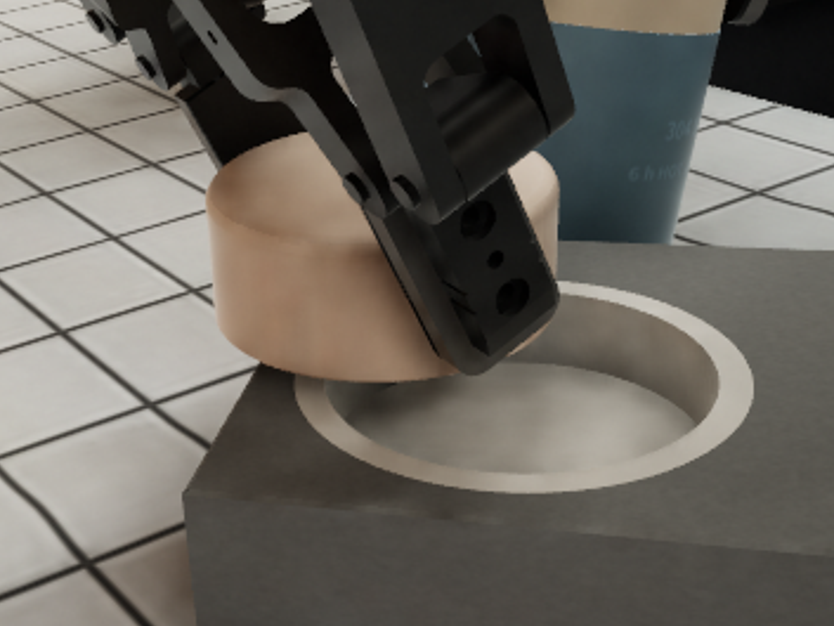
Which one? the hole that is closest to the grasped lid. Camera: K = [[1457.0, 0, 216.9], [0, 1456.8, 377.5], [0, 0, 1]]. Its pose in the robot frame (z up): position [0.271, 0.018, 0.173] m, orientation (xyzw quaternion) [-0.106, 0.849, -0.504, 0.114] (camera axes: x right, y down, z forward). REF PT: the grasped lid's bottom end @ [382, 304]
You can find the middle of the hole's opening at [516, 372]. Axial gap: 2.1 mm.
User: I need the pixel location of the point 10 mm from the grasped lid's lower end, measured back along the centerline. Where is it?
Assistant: [381, 255]
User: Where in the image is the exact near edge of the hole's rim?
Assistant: [527, 474]
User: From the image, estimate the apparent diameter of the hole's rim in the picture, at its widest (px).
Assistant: 395
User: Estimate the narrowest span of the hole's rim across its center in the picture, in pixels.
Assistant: 182
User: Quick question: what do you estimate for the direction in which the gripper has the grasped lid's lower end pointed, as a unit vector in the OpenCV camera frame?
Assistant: [0.08, 0.88, 0.46]
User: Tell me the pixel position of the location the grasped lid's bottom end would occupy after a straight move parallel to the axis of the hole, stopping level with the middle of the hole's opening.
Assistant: [382, 314]
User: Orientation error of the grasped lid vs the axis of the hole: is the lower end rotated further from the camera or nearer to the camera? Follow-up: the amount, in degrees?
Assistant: 0 deg
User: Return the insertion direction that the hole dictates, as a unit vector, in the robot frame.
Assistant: [0.00, 0.00, -1.00]
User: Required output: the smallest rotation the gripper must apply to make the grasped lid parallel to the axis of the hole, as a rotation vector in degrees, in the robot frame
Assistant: [0, 1, 0]
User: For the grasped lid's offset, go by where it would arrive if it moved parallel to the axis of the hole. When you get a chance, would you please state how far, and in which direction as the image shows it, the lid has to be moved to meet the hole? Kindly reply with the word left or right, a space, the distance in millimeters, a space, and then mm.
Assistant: right 23.8 mm
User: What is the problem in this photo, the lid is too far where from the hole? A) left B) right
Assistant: A
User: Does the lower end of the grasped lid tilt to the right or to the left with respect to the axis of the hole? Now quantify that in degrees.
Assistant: 1 deg left
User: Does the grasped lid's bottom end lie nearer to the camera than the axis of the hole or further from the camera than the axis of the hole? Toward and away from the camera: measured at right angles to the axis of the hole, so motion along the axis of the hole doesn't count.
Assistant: Further
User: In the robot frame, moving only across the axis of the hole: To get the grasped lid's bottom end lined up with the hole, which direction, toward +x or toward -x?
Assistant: -x
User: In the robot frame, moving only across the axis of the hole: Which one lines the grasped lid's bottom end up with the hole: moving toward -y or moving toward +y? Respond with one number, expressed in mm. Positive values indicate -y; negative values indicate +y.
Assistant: -19.7
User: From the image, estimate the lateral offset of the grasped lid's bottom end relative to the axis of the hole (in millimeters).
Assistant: 33.9
